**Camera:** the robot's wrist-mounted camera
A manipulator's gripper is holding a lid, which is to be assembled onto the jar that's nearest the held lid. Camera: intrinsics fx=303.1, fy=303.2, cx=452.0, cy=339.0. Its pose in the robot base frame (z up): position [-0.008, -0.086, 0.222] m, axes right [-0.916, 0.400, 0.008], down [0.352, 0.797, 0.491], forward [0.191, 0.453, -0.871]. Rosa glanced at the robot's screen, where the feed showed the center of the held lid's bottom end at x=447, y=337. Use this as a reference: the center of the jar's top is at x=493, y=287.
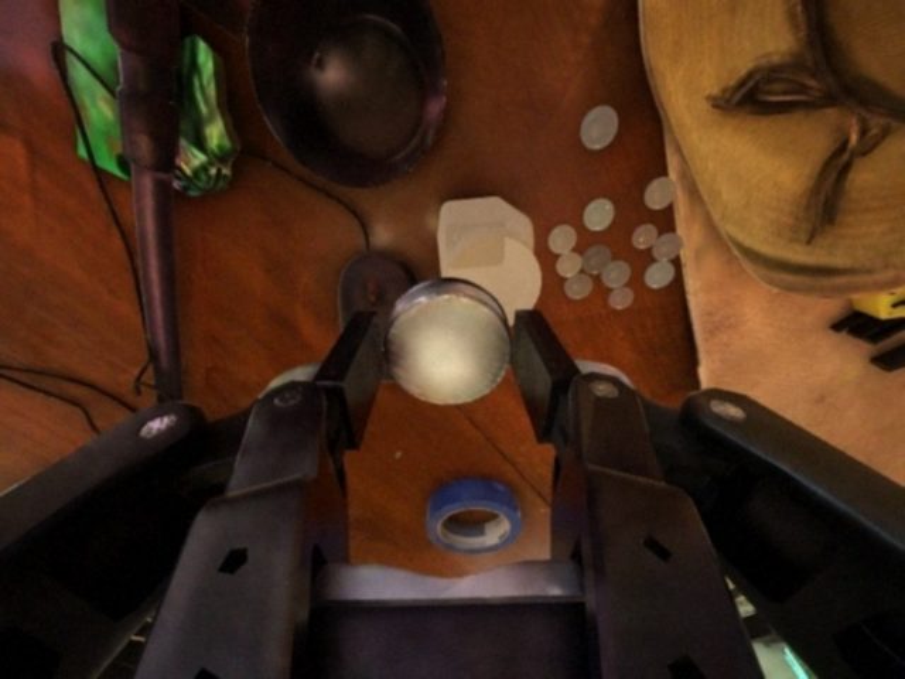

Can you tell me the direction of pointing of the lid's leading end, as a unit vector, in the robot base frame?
[0.01, 0.01, -1.00]
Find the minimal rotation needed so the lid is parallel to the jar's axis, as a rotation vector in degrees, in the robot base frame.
[-1, 0, 0]
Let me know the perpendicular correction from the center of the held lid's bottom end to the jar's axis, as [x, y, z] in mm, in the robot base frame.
[-21.1, -3.9, 0.0]
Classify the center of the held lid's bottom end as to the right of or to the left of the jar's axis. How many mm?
left, 19.5 mm
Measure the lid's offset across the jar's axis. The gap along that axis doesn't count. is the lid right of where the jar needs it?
no
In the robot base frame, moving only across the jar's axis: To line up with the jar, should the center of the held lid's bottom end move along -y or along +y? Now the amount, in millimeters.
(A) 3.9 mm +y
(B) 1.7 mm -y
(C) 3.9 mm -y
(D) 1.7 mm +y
C
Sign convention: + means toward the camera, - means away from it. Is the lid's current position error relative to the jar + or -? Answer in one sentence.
The error is -.
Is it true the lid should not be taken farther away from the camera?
Yes
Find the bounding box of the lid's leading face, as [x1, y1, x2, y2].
[387, 276, 508, 386]
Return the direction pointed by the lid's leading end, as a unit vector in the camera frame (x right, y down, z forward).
[-0.01, -0.48, 0.88]
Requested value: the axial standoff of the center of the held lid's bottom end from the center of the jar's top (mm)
18.6 mm
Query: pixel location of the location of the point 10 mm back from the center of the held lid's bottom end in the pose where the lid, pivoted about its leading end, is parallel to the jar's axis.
x=447, y=351
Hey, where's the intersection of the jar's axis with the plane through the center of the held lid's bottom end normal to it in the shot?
x=500, y=305
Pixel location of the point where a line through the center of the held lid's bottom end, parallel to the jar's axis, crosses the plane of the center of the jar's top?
x=448, y=315
